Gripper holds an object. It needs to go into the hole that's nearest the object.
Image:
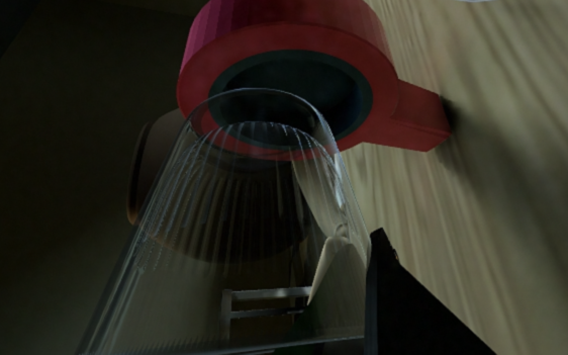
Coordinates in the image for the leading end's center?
x=259, y=127
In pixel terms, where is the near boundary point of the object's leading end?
x=256, y=85
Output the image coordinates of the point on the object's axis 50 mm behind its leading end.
x=255, y=251
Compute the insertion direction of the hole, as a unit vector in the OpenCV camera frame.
[-0.10, -0.80, 0.59]
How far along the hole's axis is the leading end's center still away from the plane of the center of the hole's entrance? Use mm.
14.9 mm
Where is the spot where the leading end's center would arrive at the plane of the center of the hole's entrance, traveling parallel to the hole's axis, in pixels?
x=260, y=100
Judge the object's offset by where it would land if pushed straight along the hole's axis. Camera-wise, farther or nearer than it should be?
Nearer
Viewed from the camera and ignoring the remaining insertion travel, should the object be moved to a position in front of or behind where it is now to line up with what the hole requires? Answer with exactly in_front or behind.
behind
